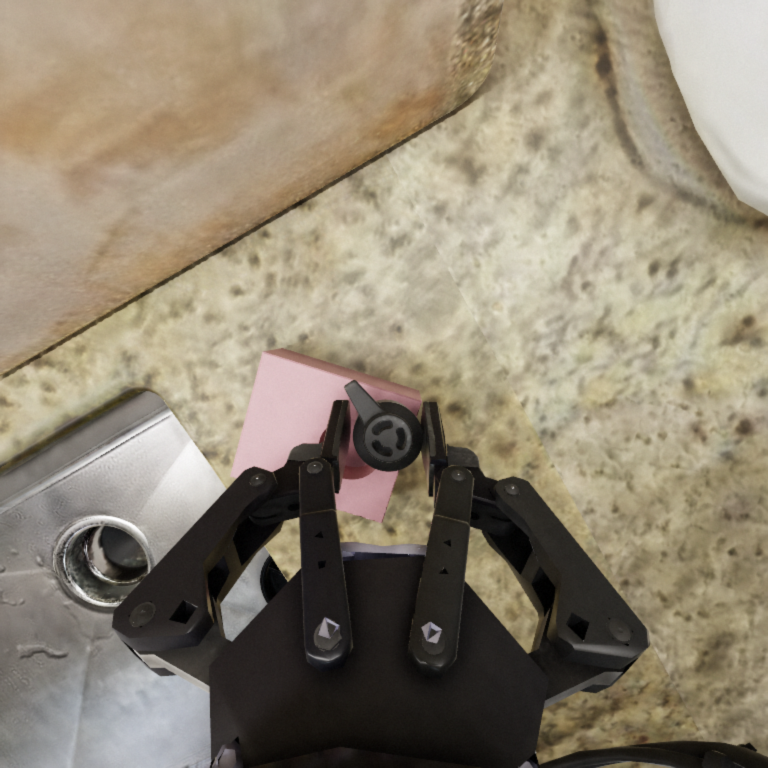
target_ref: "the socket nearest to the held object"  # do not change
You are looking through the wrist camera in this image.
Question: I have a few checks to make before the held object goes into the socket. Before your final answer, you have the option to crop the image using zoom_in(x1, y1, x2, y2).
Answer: zoom_in(290, 350, 520, 580)
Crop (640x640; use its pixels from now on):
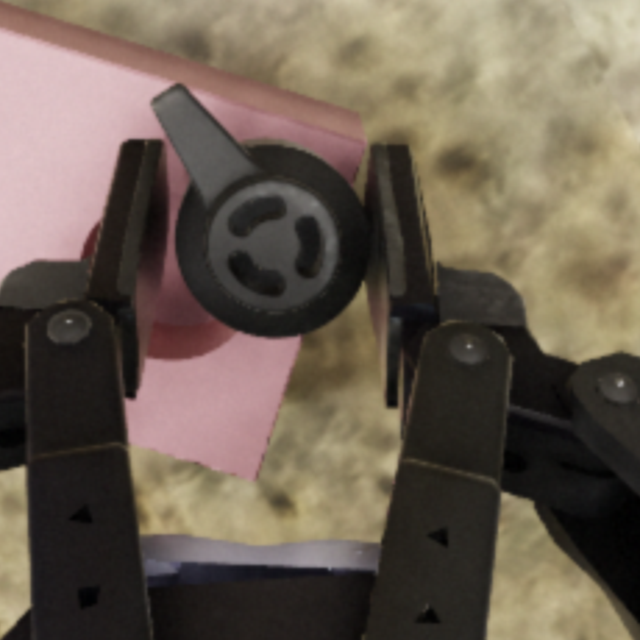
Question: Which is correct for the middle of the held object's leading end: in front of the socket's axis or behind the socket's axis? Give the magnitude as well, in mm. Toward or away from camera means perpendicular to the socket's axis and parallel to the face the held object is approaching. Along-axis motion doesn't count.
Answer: 15.5 mm in front
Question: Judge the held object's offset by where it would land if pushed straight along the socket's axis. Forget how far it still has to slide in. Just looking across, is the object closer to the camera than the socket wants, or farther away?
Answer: closer
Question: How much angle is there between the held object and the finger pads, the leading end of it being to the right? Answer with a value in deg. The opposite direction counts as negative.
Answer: -2
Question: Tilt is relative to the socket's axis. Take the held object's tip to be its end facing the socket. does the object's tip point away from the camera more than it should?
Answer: yes
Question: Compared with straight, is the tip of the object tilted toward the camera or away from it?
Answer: The tip is tilted 10° away from the camera.
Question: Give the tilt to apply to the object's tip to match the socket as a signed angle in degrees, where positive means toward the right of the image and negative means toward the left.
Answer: +2°
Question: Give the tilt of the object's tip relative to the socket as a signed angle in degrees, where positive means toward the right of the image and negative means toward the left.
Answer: -2°
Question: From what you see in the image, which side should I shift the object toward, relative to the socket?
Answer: The left
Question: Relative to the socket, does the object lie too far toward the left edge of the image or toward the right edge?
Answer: It lies too far toward the right edge.
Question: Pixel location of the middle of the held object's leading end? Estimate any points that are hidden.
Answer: [268, 223]
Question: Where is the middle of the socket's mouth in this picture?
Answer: [168, 276]
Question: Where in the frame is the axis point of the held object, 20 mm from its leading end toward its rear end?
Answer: [273, 235]
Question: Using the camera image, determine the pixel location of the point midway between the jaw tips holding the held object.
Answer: [266, 187]
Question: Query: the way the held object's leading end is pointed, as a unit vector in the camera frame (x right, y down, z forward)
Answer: [-0.04, 0.02, 1.00]
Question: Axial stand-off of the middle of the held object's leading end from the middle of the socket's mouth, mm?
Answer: 3.3 mm
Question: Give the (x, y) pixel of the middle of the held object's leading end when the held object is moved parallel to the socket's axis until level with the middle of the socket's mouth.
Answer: [268, 218]
